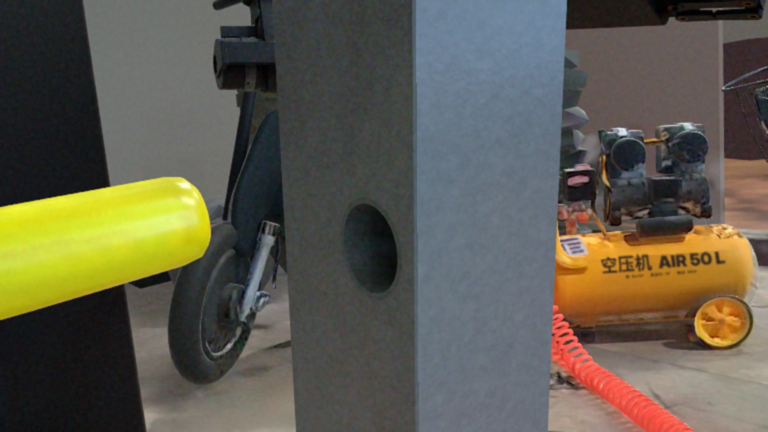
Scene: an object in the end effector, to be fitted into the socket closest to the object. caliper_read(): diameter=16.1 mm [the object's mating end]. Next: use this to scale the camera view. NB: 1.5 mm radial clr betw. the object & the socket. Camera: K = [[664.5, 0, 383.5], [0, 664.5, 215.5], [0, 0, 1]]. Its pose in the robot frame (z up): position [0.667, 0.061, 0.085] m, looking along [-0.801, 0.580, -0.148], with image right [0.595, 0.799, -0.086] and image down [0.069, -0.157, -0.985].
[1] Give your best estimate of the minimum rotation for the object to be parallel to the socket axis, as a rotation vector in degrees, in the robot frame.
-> [-4, 0, 1]
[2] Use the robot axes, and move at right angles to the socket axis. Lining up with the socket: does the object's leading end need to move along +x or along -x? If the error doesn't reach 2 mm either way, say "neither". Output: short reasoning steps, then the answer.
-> Move toward the bottom of the picture ≈ 12.5 mm, along [0.18, 0.00, -0.98]
Move to the far side ≈ 1.5 mm, along [-0.98, 0.00, -0.18]
x: 12.5 × 0.18 + 1.5 × -0.98 = 0.8 mm
Final answer: neither
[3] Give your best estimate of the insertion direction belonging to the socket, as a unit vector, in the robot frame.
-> [0.00, 1.00, 0.00]
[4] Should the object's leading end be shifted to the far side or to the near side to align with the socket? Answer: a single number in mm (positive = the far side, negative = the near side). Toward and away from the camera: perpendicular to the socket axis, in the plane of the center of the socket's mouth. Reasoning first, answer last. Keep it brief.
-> Leading end at [201, 214], socket at [369, 248]
Gap along the axis ≈ 34.6 mm
Pushed straight in, it lands at [361, 188]
Its miss has a component of 4.0 px to the near side
Scale that way ≈ 2.69 px/mm
Offset = 4.0 / 2.69 = 1.5 mm
Final answer: 1.5
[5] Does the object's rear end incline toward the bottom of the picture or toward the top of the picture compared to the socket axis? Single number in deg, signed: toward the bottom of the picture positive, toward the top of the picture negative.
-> 4
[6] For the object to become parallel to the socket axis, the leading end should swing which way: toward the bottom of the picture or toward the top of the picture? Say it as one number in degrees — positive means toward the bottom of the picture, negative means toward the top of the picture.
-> 4
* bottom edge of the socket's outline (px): [378, 293]
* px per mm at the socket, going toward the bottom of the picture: 4.8
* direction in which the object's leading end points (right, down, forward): [0.80, -0.23, 0.56]
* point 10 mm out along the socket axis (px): [328, 257]
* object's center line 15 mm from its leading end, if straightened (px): [113, 229]
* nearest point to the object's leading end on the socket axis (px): [211, 284]
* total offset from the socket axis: 12.6 mm
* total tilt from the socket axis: 4°
